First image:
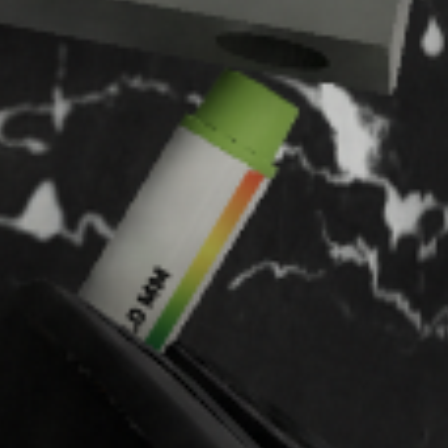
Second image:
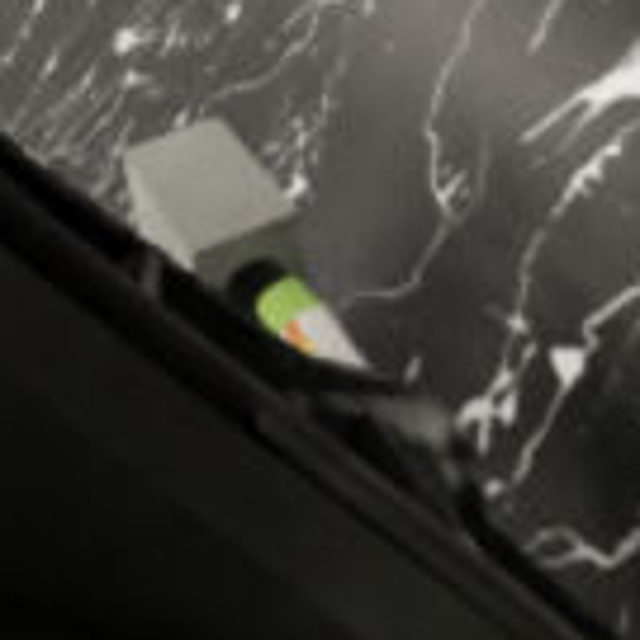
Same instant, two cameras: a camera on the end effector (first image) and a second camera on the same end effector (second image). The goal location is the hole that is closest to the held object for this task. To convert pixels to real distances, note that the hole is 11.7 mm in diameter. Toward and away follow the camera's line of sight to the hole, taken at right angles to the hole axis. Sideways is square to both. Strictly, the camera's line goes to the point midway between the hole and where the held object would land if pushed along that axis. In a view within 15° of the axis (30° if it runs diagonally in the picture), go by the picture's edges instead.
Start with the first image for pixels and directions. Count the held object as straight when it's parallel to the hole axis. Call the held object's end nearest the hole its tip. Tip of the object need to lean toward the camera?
No
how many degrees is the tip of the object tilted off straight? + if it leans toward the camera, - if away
+8°
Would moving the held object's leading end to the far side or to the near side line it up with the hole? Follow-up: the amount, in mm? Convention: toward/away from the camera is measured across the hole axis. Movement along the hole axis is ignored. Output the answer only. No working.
Near side, 3 mm
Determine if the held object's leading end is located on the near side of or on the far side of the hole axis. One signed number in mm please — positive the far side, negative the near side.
3
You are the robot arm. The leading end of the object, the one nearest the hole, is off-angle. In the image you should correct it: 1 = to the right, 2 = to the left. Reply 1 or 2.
2
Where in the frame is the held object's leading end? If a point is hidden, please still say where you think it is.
[262, 88]
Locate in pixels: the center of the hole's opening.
[272, 51]
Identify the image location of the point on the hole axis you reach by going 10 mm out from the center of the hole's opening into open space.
[251, 148]
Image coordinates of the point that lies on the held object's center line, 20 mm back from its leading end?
[161, 258]
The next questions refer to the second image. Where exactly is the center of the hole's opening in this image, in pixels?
[254, 287]
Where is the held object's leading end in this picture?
[278, 294]
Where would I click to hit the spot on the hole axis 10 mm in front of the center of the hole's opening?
[280, 322]
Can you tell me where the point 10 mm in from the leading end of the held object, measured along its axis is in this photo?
[309, 341]
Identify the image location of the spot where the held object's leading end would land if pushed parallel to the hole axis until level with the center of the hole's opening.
[270, 284]
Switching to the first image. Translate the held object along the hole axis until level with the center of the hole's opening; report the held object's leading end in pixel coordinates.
[269, 58]
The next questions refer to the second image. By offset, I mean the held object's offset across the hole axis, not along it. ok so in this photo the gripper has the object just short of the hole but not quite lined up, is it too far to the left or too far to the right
too far to the right
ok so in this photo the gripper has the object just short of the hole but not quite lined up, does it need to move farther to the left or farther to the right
farther to the left
